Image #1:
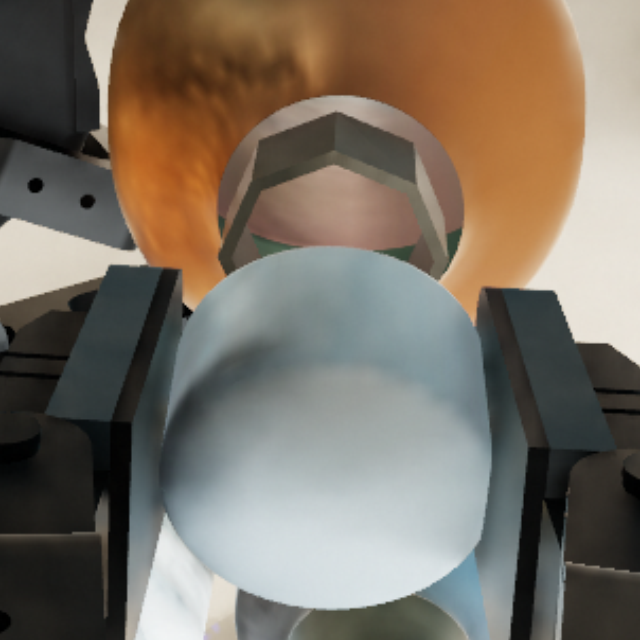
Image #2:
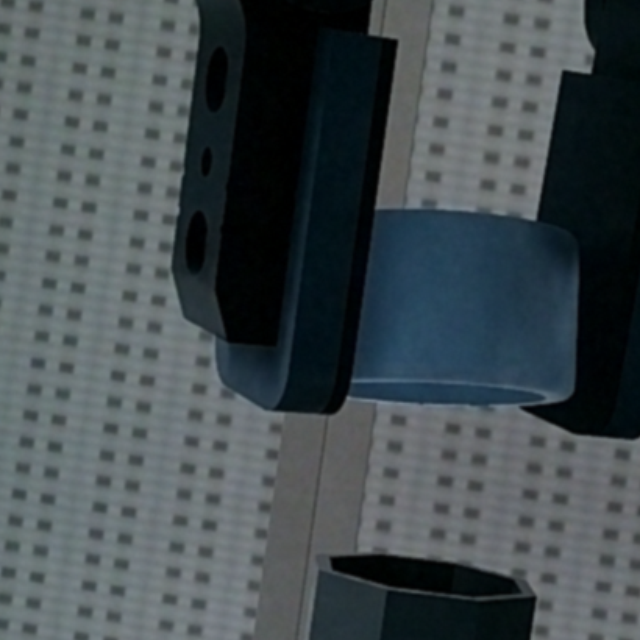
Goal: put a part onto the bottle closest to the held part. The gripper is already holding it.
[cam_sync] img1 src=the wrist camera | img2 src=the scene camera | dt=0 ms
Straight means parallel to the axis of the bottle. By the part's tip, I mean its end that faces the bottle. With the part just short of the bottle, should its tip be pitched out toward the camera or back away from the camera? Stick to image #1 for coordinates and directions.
Back away from the camera
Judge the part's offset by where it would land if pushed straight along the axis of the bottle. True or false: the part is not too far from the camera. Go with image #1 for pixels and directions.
False
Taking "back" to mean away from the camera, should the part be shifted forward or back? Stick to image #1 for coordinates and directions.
forward
